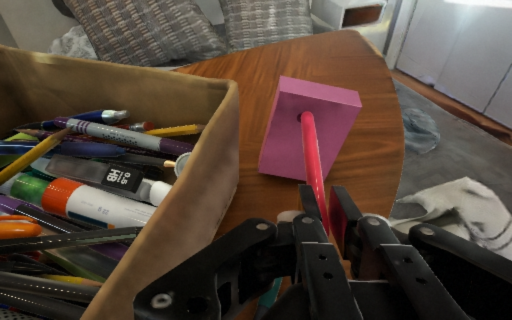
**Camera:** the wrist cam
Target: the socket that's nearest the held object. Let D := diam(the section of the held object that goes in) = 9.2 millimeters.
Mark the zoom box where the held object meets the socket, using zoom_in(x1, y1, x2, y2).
zoom_in(250, 80, 350, 180)
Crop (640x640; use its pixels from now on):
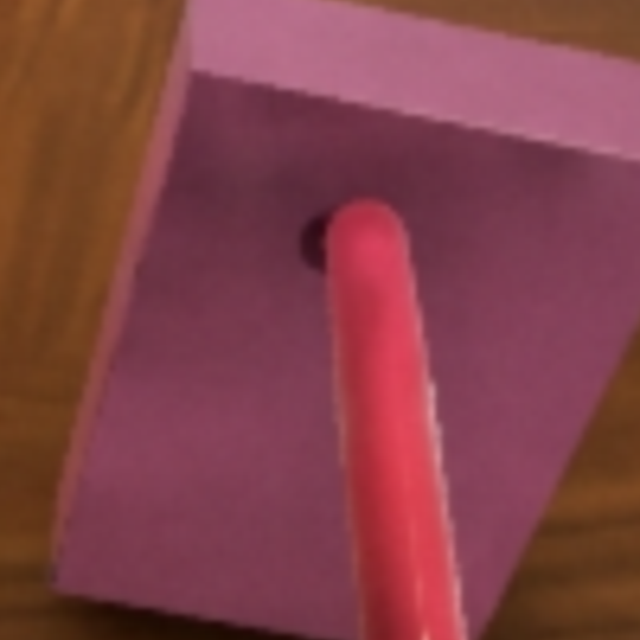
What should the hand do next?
Swing the held object's rear end 4 degrees toward the camera, pivoting on its leading end. Move the held object 3 mm left and 10 mm away from the camera. Then push it straight in.
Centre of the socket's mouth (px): [342, 242]
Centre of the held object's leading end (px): [363, 222]
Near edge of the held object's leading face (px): [361, 194]
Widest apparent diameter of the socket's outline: 87 px
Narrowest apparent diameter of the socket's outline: 69 px
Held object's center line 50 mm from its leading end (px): [402, 553]
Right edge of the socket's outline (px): [386, 239]
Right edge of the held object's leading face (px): [399, 218]
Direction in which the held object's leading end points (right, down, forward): [0.04, -0.73, 0.68]
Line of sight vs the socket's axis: 36 degrees
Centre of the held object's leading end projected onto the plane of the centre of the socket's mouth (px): [360, 174]
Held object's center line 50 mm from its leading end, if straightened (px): [385, 532]
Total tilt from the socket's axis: 4 degrees
